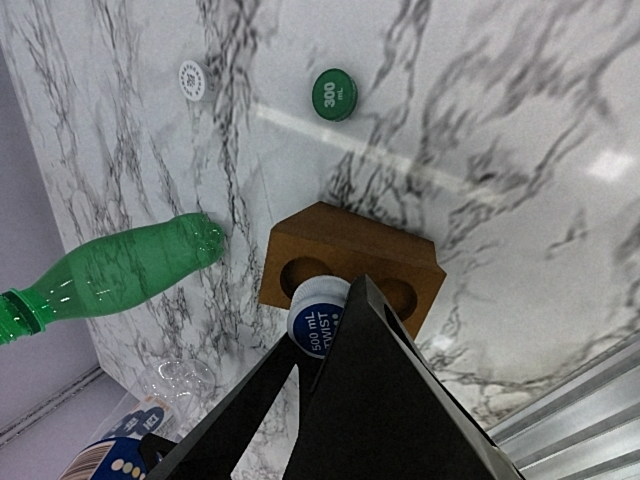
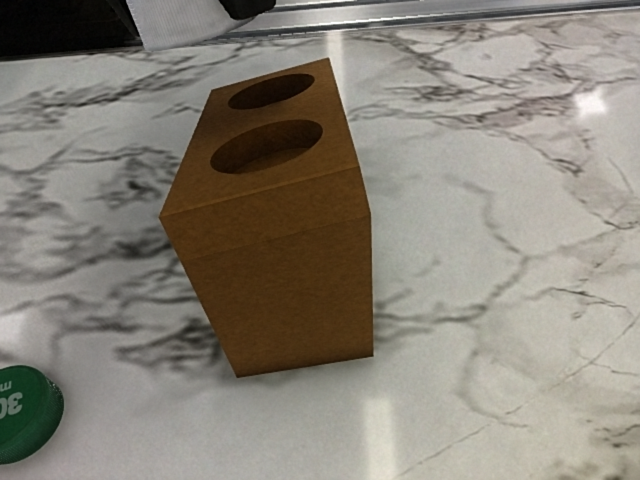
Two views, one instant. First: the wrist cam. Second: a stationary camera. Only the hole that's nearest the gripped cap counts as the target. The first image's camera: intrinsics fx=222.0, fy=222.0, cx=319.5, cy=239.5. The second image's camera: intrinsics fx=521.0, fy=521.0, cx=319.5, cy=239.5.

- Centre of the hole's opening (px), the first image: (306, 281)
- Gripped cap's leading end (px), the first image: (326, 305)
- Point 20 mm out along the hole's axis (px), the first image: (302, 301)
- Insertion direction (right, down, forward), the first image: [0.07, -0.32, 0.94]
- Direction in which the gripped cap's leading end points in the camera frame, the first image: [0.06, -0.33, 0.94]
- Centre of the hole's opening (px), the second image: (266, 144)
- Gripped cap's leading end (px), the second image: (201, 31)
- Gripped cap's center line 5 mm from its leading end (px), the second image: (194, 11)
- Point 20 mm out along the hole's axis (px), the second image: (242, 73)
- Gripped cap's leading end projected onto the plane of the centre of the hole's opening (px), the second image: (240, 137)
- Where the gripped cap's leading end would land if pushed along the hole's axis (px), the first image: (328, 274)

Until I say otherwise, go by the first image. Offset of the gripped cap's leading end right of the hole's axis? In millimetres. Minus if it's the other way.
+11.6

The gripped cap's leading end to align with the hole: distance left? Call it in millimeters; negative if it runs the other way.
+11.6

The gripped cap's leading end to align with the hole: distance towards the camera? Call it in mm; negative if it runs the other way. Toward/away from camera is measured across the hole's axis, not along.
-7.2

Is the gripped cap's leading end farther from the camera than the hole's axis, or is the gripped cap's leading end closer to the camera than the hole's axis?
Closer

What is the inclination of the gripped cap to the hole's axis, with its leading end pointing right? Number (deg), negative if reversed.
0
